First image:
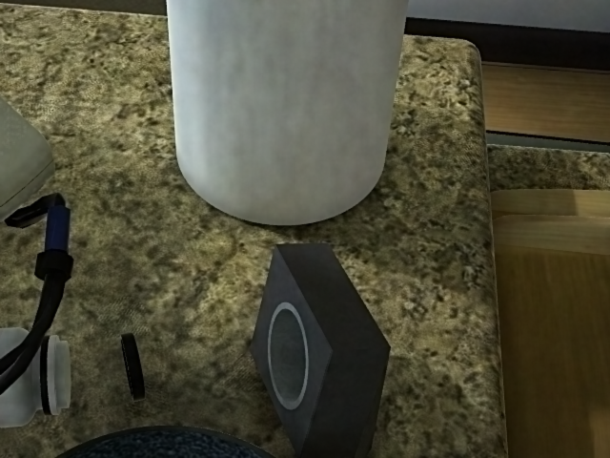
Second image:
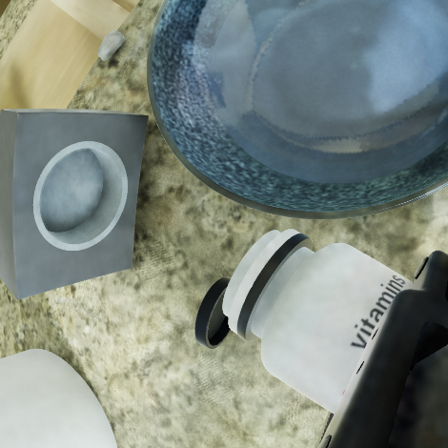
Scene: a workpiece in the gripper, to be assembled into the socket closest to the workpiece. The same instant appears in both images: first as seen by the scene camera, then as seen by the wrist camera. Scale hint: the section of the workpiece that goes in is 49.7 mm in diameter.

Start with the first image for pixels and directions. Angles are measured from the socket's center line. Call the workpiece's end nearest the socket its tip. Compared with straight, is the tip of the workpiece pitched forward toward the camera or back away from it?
The tip is pitched forward toward the camera.

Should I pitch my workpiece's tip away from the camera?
Yes.

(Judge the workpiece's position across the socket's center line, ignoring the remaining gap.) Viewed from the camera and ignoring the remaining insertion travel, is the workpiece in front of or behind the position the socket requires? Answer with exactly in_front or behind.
in_front

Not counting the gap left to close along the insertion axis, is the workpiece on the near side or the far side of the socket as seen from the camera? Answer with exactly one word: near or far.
near

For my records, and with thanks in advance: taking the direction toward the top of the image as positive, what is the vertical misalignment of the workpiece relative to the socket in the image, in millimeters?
-2 mm

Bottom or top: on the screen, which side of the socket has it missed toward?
bottom

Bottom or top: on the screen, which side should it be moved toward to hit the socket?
top
